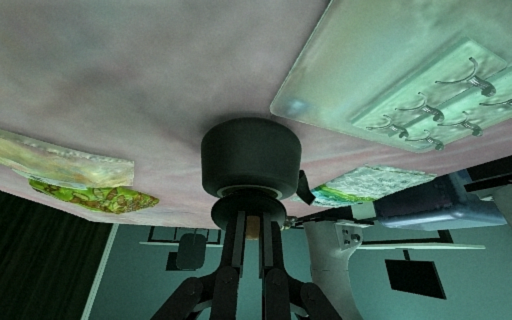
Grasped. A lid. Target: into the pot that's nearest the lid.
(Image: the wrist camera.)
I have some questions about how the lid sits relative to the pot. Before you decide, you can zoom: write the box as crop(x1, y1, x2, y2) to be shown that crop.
crop(170, 150, 300, 280)
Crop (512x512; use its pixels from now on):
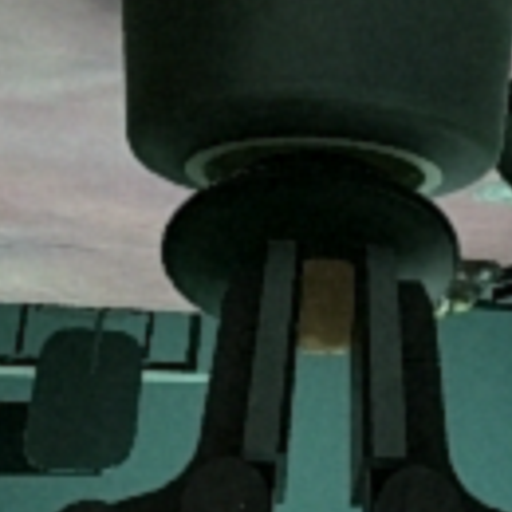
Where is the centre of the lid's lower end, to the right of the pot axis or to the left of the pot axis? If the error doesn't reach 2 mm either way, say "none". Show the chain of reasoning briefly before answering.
Leading end at (312, 213), pot at (313, 178)
Gap along the axis ≈ 9.4 mm
Pushed straight in, it lands at (314, 170)
Its miss has a component of 0.3 px right
Scale that way ≈ 4.46 px/mm
Offset = 0.3 / 4.46 = 0.1 mm
So: none
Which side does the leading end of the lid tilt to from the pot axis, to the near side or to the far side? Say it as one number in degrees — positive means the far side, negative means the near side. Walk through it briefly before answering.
If it were straight, the lid would be seen about 77° from end-on
It's seen about 55° from end-on
Its rear end leans 77 - 55 = 22° to the near side, so its leading end points to the far side
So: 22
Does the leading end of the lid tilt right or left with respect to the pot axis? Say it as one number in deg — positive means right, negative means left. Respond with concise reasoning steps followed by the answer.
Leading end at (312, 213)
20 mm back along its center line: (309, 299)
If it were straight, that would be at (308, 311)
The difference has a component of 0.4 px right
At about 5.03 px/mm, that's 0.4 / 5.03 = 0.1 mm
Its rear end leans asin(0.1 / 20) = 0° that way
So: 0
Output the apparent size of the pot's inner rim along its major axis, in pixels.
223 px
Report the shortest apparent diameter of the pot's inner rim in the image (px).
61 px
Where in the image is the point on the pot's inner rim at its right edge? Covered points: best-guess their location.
(425, 182)
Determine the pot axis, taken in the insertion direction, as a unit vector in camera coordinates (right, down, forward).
[0.03, -0.90, 0.44]
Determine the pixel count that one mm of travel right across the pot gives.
4.4
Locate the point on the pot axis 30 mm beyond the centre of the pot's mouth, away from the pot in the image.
(308, 318)
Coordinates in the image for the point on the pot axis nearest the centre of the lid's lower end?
(312, 219)
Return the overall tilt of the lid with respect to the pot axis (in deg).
23 deg
